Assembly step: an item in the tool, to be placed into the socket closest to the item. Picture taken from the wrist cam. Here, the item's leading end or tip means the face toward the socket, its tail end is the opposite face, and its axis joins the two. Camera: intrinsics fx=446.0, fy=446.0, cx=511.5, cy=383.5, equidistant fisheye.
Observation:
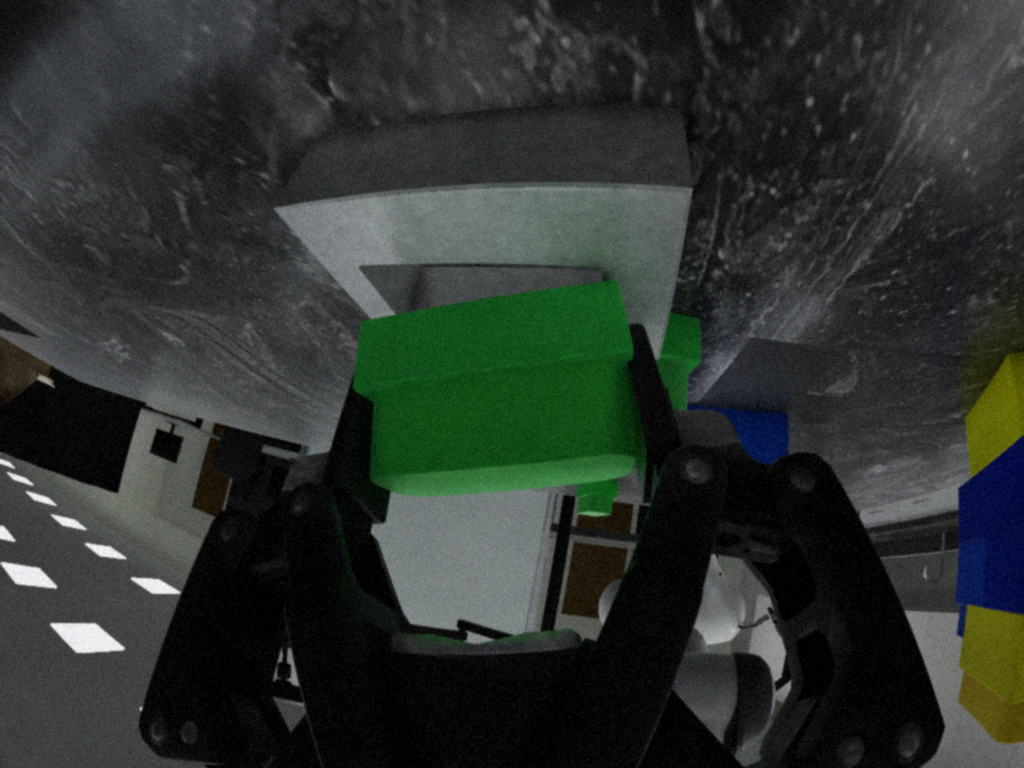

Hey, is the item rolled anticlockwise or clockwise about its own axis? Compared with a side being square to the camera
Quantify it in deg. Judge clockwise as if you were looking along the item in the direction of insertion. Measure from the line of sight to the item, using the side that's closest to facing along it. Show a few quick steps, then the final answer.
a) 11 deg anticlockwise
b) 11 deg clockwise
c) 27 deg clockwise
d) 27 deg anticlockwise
Across its leading end, its midline runs from (384, 349) to (617, 315)
Square to the camera, that would run from (377, 339) to (614, 327)
So it's rolled about 11° anticlockwise
Final answer: a

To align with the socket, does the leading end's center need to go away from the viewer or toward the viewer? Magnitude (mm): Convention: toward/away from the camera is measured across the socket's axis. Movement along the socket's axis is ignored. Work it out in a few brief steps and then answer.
Leading end at (496, 332), socket at (483, 299)
Gap along the axis ≈ 10.2 mm
Pushed straight in, it lands at (503, 298)
Its miss has a component of 4.6 px toward the viewer
Scale that way ≈ 1.85 px/mm
Offset = 4.6 / 1.85 = 2.5 mm
Final answer: 2.5 mm away

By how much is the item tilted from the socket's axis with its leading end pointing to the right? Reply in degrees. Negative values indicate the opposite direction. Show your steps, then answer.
Leading end at (496, 332)
30 mm back along its center line: (501, 443)
If it were straight, that would be at (472, 444)
The difference has a component of 27.7 px to the right
At about 4.26 px/mm, that's 27.7 / 4.26 = 6.5 mm
Its tail end leans asin(6.5 / 30) = 13° that way, so its leading end points to the left
Final answer: -13

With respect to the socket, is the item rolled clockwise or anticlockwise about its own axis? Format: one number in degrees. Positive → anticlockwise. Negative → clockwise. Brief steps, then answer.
Across its leading end, its midline runs from (384, 349) to (617, 315)
Matched to the socket, that would run from (385, 350) to (617, 314)
So it's rolled about 1° clockwise
Final answer: -1

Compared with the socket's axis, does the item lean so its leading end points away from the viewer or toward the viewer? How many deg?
6 deg away

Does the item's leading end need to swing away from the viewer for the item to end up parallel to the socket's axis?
no

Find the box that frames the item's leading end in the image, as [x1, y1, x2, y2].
[358, 278, 618, 373]

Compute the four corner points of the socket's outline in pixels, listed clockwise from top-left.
(356, 265), (601, 267), (604, 335), (403, 323)

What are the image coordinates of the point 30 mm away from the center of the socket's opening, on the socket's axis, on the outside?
(460, 402)

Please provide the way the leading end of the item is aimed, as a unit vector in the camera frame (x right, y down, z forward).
[-0.06, -0.91, 0.41]

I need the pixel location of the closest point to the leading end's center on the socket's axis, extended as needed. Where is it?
(476, 331)
